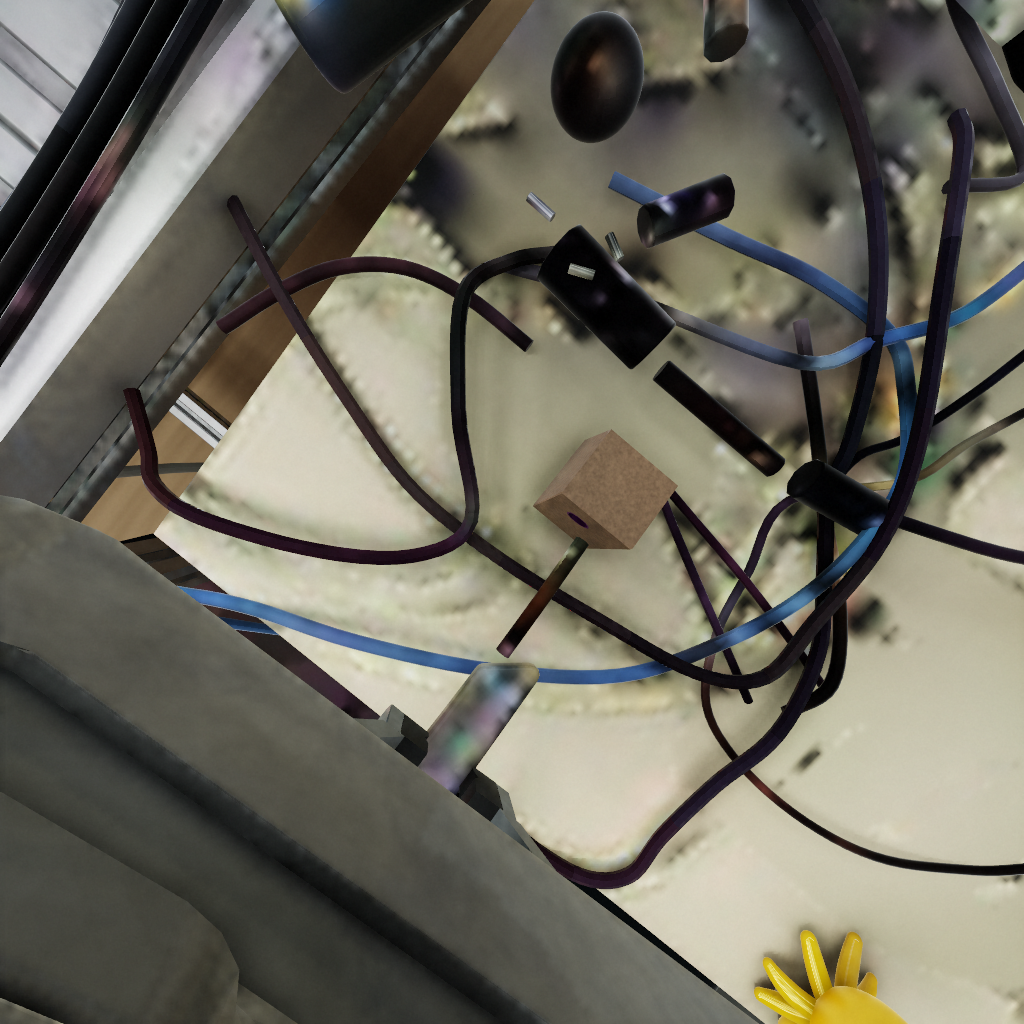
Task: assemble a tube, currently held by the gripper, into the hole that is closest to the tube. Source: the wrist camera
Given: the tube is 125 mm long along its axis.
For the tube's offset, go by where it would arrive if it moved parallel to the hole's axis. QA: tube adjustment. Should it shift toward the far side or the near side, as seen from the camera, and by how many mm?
Far side, 3 mm
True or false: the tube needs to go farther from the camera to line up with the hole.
True
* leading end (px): (582, 540)
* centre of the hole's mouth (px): (577, 520)
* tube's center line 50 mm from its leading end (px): (491, 662)
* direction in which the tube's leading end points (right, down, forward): [0.62, -0.77, 0.16]
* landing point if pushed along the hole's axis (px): (592, 528)
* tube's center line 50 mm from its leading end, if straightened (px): (491, 662)
